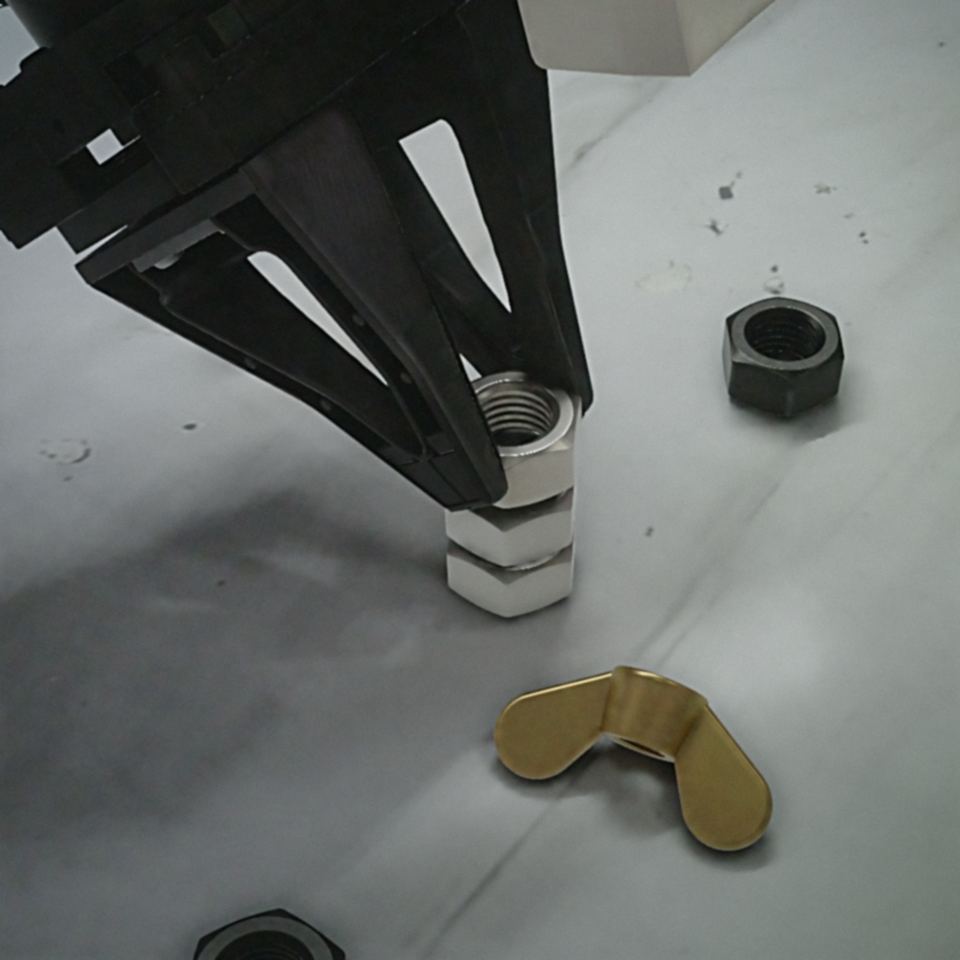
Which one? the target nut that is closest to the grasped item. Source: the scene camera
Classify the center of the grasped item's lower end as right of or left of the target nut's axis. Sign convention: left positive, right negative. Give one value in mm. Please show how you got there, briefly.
Lower end at [514, 460], target nut at [512, 472]
Gap along the axis ≈ 3.3 mm
Pushed straight on, it lands at [515, 473]
Its miss has a component of 2.4 px right
Scale that way ≈ 5.44 px/mm
Offset = 2.4 / 5.44 = 0.4 mm
Answer: -0.4
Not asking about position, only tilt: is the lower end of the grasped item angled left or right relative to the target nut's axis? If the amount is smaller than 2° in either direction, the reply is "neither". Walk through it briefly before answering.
Lower end at [514, 460]
10 mm back along its center line: [512, 421]
If it were straight, that would be at [514, 421]
The difference has a component of 2.6 px left
At about 5.6 px/mm, that's 2.6 / 5.6 = 0.5 mm
Its rear end leans asin(0.5 / 10) = 3° that way, so its lower end points right
Answer: right
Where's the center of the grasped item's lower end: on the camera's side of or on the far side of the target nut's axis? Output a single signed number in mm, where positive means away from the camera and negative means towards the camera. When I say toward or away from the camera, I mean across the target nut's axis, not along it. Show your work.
Lower end at [514, 460], target nut at [512, 472]
Gap along the axis ≈ 3.3 mm
Pushed straight on, it lands at [515, 473]
Its miss has a component of 0.5 px towards the camera
Scale that way ≈ 3.92 px/mm
Offset = 0.5 / 3.92 = 0.1 mm
Answer: -0.1
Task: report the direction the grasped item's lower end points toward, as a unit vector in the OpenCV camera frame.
[0.06, 0.70, 0.71]
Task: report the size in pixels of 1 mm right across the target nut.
5.4
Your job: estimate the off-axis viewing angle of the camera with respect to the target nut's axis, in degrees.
44°
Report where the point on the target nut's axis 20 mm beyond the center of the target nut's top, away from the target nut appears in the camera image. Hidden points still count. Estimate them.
[512, 394]
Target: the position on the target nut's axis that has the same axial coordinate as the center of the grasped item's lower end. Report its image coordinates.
[512, 460]
